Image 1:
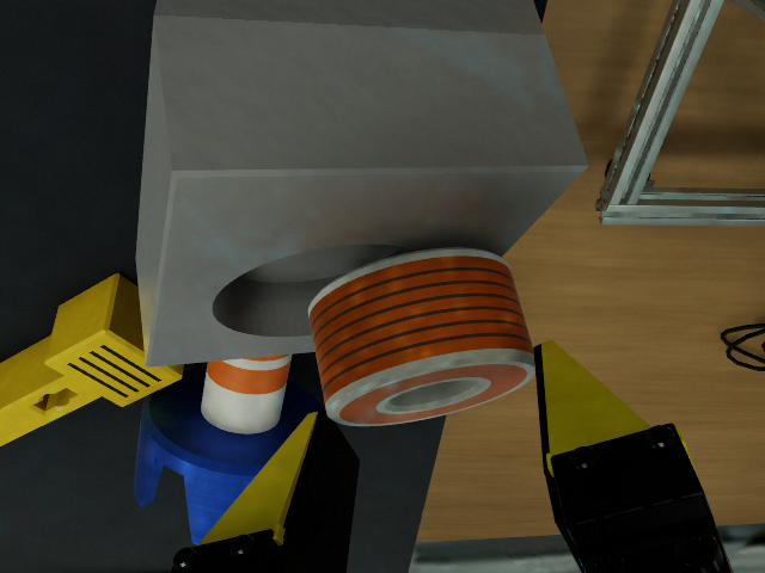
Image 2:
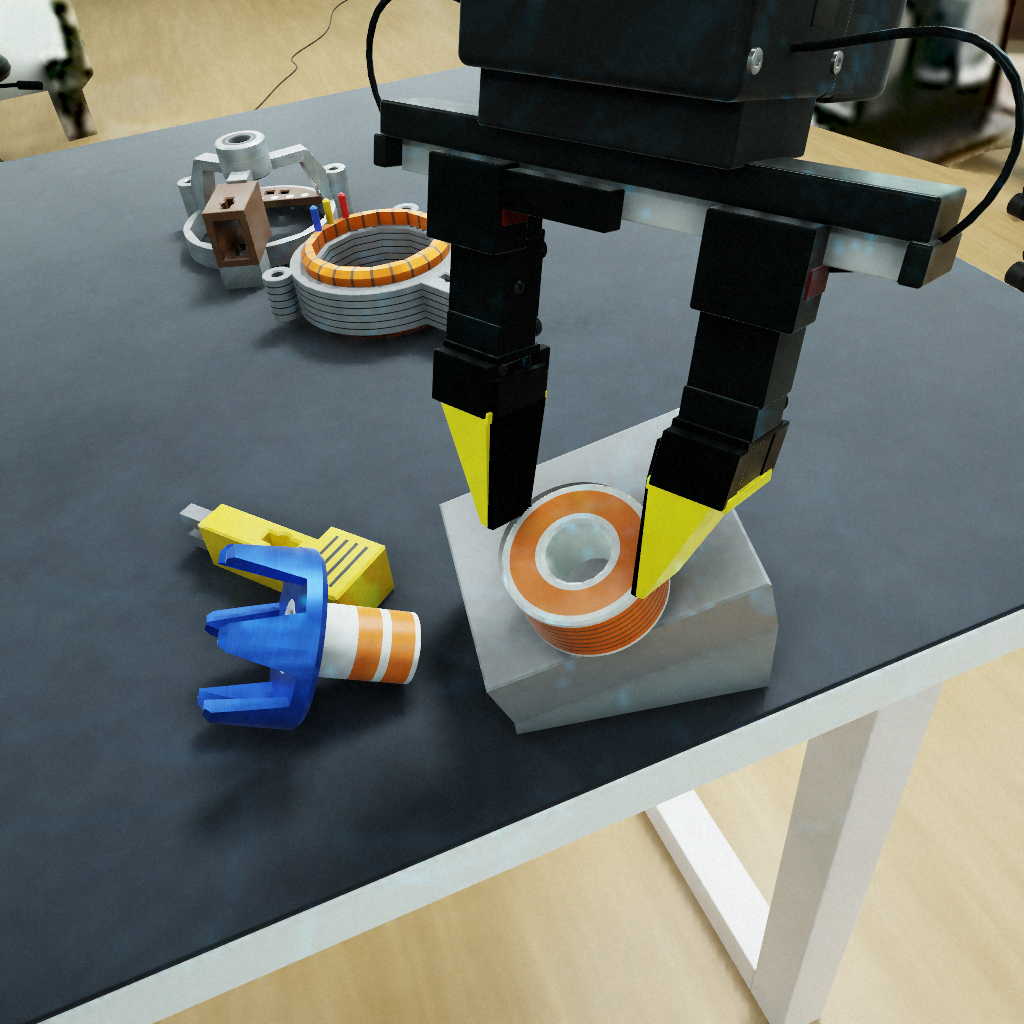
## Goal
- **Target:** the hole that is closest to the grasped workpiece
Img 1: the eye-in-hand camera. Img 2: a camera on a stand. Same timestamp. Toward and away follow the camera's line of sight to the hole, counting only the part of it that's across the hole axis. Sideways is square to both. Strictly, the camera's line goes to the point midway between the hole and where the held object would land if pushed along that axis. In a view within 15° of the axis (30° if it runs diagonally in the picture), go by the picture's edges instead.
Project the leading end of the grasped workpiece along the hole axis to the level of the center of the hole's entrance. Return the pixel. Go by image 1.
(407, 284)
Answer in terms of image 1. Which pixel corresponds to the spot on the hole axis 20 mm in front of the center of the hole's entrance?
(344, 386)
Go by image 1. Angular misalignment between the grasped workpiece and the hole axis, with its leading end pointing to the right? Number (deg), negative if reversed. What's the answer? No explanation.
0
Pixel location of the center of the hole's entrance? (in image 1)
(327, 295)
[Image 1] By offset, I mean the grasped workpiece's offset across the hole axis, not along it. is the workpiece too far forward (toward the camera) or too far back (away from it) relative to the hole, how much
too far back, 3 mm
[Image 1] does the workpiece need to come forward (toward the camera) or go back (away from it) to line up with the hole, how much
forward, 3 mm
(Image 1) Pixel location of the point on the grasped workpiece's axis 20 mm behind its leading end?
(429, 380)
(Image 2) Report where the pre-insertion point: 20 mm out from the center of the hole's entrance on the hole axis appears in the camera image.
(554, 514)
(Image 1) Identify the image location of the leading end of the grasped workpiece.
(408, 291)
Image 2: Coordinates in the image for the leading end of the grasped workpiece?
(596, 587)
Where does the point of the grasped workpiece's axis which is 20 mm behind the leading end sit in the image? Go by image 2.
(579, 556)
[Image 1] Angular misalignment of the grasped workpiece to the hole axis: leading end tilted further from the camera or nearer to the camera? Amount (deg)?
0°
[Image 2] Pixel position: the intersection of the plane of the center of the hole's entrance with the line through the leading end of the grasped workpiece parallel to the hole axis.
(597, 590)
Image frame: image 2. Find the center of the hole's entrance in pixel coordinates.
(571, 547)
